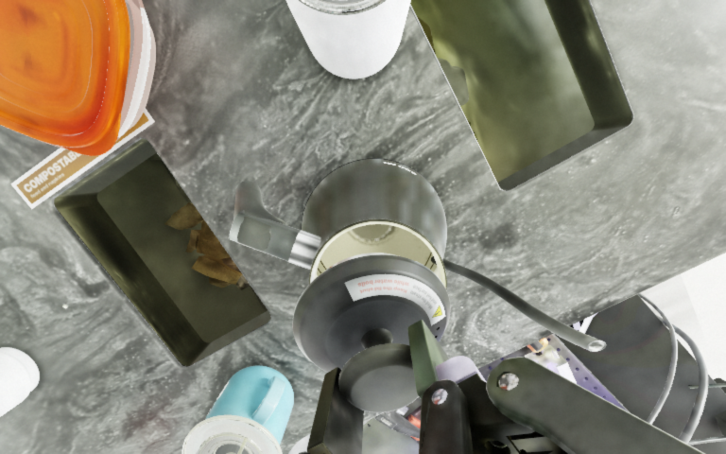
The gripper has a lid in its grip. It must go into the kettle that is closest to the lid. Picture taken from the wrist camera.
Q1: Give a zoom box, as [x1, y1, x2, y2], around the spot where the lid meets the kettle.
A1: [200, 160, 480, 440]
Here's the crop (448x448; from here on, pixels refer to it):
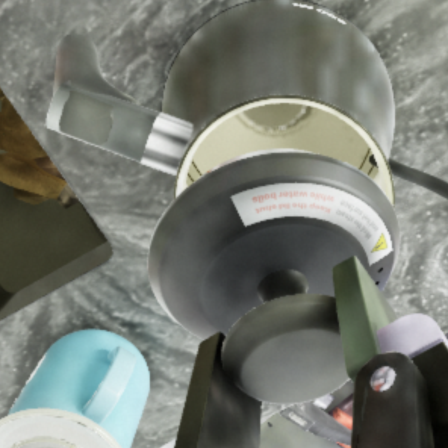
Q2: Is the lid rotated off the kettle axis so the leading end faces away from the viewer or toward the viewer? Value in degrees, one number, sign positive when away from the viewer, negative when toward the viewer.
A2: -16
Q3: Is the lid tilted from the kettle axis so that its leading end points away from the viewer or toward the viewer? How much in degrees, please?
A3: toward, 16°
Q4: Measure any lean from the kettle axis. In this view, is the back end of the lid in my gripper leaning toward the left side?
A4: No
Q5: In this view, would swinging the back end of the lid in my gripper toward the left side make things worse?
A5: No
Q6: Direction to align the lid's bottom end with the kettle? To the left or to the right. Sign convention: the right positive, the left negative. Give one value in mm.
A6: 4.7
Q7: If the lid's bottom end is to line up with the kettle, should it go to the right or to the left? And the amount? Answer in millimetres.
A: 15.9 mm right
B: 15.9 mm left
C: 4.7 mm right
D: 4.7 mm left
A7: C
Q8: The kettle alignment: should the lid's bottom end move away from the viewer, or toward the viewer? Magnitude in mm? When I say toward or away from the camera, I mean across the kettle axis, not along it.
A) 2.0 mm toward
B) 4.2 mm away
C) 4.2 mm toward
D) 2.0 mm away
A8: C
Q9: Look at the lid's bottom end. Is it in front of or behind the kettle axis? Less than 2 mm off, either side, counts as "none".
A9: behind
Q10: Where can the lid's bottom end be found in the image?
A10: (271,233)
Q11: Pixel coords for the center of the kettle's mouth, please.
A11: (283,204)
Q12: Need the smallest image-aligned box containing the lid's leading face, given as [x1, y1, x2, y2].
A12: [167, 147, 370, 304]
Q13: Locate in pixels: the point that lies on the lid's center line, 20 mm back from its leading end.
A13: (281,280)
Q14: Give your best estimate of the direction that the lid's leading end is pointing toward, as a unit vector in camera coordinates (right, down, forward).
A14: [-0.13, -0.46, 0.88]
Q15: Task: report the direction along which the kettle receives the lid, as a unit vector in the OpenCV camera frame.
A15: [0.02, -0.21, 0.98]
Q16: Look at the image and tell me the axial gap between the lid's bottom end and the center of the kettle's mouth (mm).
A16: 14.1 mm
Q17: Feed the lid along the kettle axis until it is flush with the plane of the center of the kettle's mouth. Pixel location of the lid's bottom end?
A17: (271,215)
